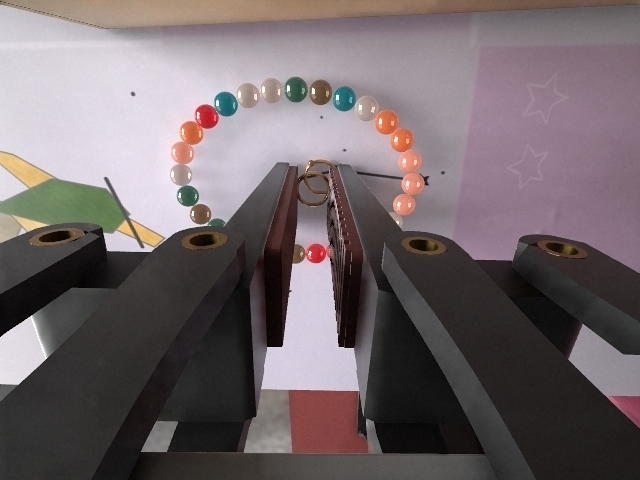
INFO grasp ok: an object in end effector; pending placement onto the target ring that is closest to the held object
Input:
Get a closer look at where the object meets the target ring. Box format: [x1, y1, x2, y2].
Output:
[260, 130, 360, 230]
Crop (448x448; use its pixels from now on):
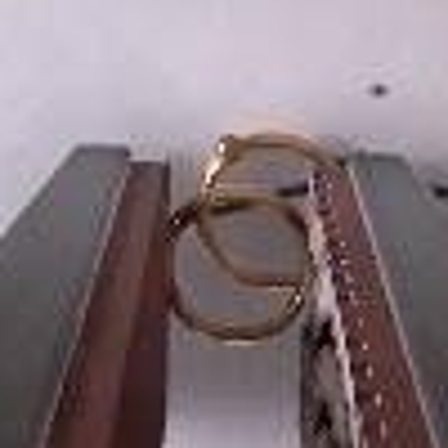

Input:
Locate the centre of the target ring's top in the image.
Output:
x=269, y=210

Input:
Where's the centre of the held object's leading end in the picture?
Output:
x=241, y=259

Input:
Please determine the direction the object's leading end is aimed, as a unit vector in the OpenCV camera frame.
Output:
[-0.02, -0.40, 0.92]

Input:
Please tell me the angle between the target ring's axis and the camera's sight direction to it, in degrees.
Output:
13.0 degrees

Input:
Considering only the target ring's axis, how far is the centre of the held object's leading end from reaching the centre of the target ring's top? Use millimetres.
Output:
Can't tell exactly when looking along the axis: about 0 to 10 mm. A look from the side would help.

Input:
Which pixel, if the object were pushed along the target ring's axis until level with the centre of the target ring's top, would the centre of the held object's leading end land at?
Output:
x=242, y=254

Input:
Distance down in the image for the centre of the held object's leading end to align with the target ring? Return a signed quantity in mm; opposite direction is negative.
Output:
-3.6

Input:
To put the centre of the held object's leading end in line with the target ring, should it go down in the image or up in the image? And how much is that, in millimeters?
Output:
up, 3.6 mm

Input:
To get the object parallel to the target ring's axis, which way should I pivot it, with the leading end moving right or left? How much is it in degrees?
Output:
Unclear from this view: somewhere between 3.0 degrees left and 26.0 degrees right. I'd look again from closer, or from another side.

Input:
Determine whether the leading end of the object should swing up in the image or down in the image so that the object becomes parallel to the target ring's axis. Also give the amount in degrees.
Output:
Can't tell exactly from this view: somewhere between 5.0 degrees up and 25.0 degrees down. A closer look or another angle would help.

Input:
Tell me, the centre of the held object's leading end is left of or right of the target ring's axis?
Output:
left

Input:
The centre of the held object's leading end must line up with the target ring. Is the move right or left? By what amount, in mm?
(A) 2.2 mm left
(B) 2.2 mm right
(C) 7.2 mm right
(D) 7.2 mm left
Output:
B
